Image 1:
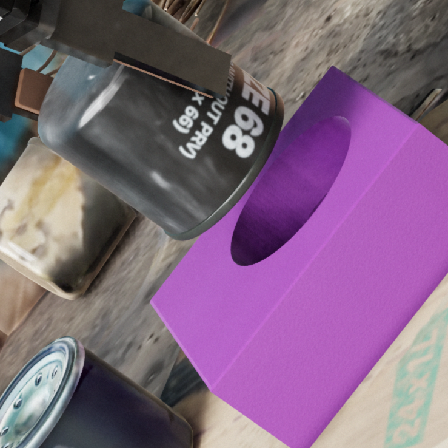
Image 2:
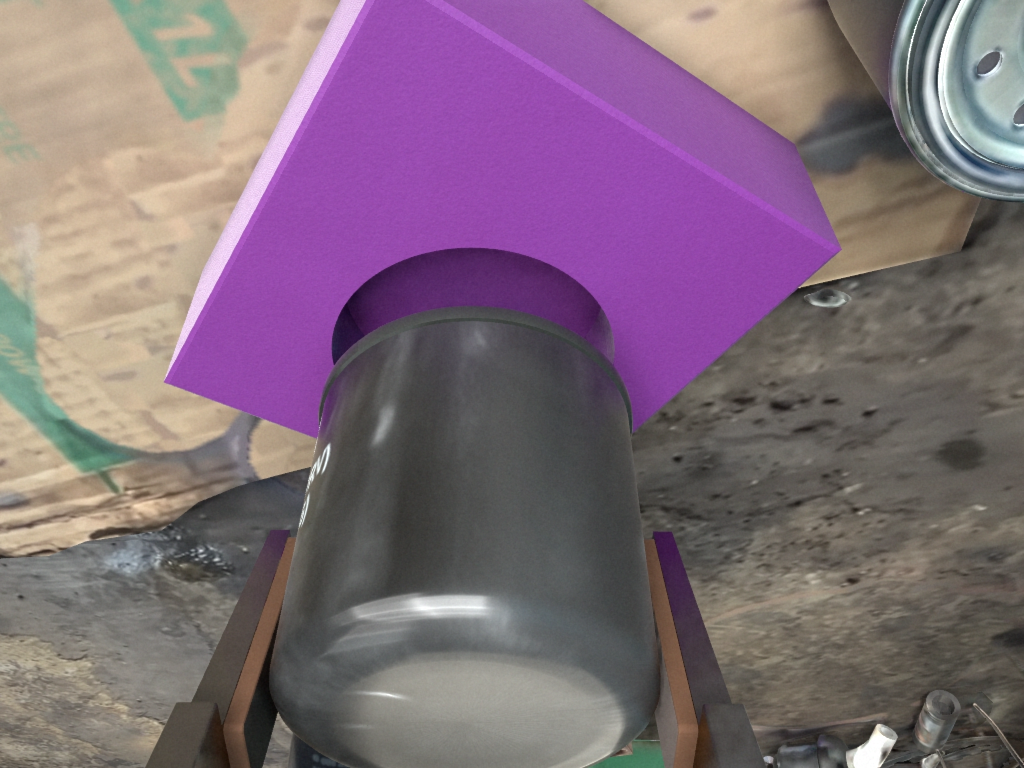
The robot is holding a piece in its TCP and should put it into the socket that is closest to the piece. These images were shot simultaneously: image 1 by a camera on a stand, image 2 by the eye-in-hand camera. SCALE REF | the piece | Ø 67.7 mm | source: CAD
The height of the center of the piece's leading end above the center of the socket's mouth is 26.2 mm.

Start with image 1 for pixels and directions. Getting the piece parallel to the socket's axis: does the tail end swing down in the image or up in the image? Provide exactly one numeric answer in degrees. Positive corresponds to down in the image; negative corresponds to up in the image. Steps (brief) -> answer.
Leading end at [228, 168]
50 mm back along its center line: [125, 93]
If it were straight, that would be at [125, 91]
The difference has a component of 1.6 px down in the image
At about 2.71 px/mm, that's 1.6 / 2.71 = 0.6 mm
Its tail end leans asin(0.6 / 50) = 1° that way, so its leading end points up in the image
So: -1
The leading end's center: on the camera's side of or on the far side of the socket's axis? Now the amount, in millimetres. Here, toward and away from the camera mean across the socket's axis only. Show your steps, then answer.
Image 1: leading end at [228, 168], socket at [289, 190]
Image 2: leading end at [476, 418], socket at [473, 360]
Let g be the gap along the axis, d the offset away from image 1's camera, and s the offset downward in image 1
s ≈ 7.3 mm
In image 1 it looks 23.5 mm out along the axis: 0.94 g + 0.35 d = 23.5
In image 2 it looks 0.9 mm across the axis (right is positive): 0.88 d + 0.48 s = 0.9
Solving: g = 26.1 mm, d = -3.0 mm
So: 3.0 mm to the camera's side
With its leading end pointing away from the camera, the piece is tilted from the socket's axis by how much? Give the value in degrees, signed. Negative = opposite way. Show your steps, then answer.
Leading end at [228, 168]
50 mm back along its center line: [125, 93]
If it were straight, that would be at [125, 91]
The difference has a component of 1.0 px towards the camera
At about 0.72 px/mm, that's 1.0 / 0.72 = 1.4 mm
Its tail end leans asin(1.4 / 50) = 2° that way, so its leading end points away from the camera
So: 2
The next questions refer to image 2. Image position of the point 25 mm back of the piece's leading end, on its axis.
[473, 510]
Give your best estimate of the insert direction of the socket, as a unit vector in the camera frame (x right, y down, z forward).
[-0.02, -0.72, 0.69]
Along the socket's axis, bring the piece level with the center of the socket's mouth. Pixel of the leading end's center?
[477, 337]
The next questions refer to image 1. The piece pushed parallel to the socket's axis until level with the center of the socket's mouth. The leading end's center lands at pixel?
[280, 207]
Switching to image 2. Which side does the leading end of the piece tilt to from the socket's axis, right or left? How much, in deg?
1° right
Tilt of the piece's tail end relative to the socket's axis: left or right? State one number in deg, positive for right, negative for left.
-1
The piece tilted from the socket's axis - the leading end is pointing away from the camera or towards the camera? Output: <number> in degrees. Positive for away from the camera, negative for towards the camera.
1
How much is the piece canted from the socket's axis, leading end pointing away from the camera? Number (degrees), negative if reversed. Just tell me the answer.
1
